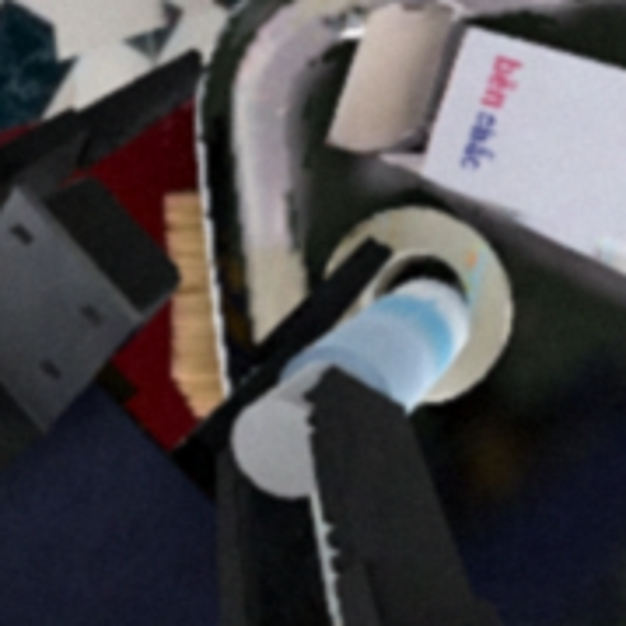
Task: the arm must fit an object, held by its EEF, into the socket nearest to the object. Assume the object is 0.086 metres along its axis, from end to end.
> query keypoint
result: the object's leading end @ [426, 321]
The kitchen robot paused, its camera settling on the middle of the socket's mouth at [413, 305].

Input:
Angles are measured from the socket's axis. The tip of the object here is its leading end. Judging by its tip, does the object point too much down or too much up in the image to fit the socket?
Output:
up

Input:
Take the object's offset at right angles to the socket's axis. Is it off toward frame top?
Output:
No

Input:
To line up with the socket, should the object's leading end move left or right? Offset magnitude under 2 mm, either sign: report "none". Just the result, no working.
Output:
left

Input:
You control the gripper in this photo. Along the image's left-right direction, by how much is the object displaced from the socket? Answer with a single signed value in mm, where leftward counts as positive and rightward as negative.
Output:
-3.8 mm

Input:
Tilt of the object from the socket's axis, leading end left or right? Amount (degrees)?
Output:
right, 8°

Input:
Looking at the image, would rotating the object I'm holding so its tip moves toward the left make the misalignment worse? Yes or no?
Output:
No

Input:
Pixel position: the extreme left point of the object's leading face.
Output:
[384, 319]

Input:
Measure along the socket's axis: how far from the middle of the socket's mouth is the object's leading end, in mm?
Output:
Hard to tell from nearly end-on: roughly 2 to 25 mm. A look from the side would help.

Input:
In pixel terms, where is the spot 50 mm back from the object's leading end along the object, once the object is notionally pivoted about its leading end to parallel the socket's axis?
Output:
[395, 325]

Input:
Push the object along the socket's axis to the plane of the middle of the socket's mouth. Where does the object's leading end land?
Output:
[429, 320]
